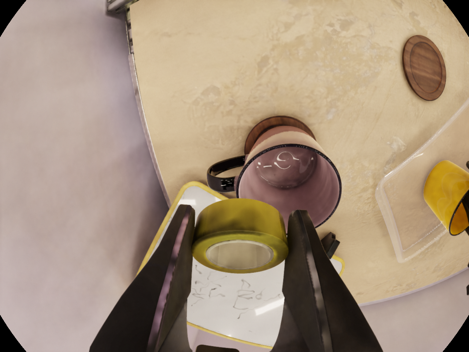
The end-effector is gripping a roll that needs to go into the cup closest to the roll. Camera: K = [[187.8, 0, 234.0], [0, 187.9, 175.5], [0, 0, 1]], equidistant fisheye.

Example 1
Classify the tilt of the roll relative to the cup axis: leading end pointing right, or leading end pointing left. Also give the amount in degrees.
left, 9°
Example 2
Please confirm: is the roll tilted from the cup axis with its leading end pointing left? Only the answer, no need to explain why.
yes
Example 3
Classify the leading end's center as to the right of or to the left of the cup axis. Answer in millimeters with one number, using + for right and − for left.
-31
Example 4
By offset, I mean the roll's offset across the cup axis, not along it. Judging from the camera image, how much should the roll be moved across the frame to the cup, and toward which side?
31 mm toward the right
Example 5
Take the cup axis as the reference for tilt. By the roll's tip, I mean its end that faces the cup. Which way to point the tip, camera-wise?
Away from the camera.
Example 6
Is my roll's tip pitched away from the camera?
No.
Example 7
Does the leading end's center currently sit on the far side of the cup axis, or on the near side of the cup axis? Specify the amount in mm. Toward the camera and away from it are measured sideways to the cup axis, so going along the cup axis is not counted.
near side, 15 mm
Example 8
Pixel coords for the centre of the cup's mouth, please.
[289, 196]
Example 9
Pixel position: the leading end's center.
[240, 227]
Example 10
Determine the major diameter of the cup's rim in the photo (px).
100 px
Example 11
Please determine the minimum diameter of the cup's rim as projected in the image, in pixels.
85 px
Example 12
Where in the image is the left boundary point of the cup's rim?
[238, 193]
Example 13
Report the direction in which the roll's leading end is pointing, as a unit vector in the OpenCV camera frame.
[0.03, -0.64, 0.77]
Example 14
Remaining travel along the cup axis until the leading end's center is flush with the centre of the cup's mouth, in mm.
58 mm
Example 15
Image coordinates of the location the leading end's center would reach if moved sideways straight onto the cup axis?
[293, 250]
